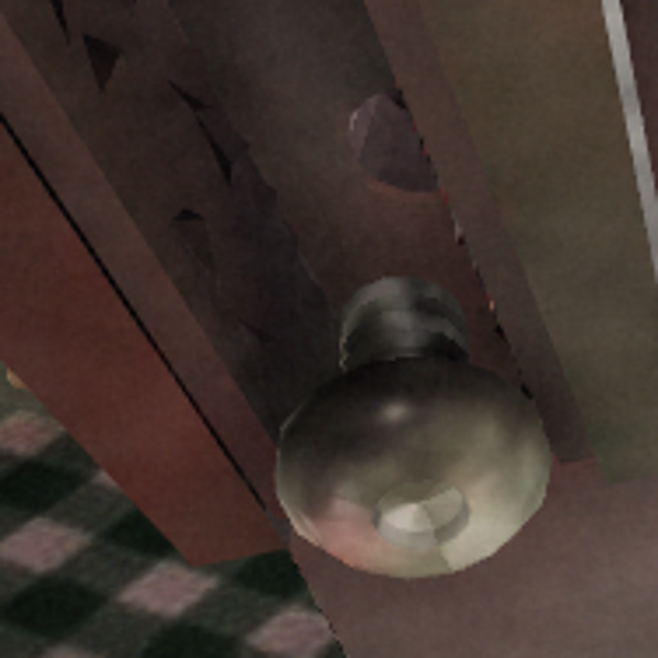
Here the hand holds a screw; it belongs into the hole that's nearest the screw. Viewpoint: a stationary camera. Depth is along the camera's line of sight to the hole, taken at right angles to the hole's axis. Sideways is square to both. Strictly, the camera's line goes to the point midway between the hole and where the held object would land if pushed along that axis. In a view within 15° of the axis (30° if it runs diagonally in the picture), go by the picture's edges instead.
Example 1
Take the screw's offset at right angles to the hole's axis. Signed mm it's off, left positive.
-1.9 mm
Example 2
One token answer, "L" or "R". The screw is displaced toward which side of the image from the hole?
R
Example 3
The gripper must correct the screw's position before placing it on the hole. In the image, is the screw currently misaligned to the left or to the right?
To the right
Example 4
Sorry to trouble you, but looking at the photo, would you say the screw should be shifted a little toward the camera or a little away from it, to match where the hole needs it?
toward
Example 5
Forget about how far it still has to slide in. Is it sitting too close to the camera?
No
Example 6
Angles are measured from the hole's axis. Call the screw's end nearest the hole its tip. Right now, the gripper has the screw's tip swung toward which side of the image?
Left
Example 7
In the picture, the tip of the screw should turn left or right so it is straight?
right
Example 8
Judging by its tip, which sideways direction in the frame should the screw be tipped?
Right
